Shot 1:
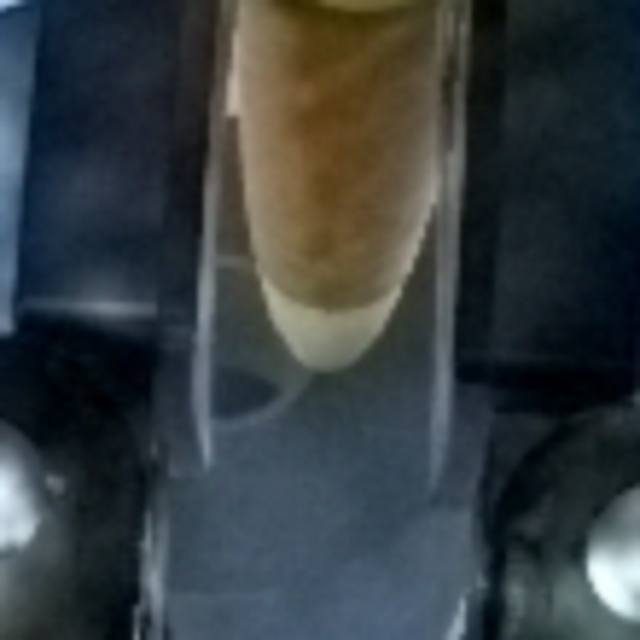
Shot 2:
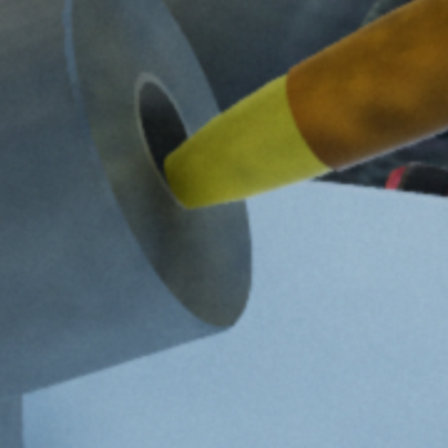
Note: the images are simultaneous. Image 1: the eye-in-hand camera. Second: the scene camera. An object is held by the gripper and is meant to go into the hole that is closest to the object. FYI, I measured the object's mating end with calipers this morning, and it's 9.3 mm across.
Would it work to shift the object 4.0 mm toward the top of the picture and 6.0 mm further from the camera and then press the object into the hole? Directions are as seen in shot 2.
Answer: Not yet. Swing the object's tail end 6° toward the bottom of the picture and 5° further from the camera, pivoting on its leading end. Then make that move, and push it straight in.
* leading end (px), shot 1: (326, 336)
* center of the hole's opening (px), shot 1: (215, 341)
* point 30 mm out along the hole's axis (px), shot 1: (209, 60)
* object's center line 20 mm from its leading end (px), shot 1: (336, 196)
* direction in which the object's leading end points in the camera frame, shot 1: [-0.02, 0.40, 0.92]
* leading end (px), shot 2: (176, 184)
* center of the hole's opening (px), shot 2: (168, 141)
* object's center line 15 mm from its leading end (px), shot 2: (317, 118)
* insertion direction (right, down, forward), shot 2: [-0.94, 0.29, 0.20]
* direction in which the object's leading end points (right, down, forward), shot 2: [-0.88, 0.37, 0.30]
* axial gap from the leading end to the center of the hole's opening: 1.4 mm
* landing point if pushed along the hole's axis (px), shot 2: (162, 189)
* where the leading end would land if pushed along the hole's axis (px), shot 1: (326, 347)
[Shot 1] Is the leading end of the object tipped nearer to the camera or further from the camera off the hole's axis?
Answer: further
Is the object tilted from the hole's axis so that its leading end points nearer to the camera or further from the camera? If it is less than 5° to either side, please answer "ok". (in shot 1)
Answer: further
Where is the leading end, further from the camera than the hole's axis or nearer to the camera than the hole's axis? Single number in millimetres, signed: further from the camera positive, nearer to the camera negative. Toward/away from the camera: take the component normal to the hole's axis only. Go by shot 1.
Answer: -0.4
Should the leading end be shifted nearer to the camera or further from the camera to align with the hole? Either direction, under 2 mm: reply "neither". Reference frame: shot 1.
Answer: neither
